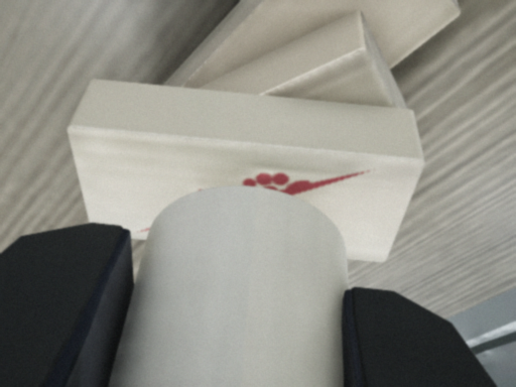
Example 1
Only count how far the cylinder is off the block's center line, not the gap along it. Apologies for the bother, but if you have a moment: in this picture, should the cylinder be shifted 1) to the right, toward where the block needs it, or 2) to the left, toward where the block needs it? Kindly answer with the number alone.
2

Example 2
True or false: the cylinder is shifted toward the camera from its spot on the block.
True
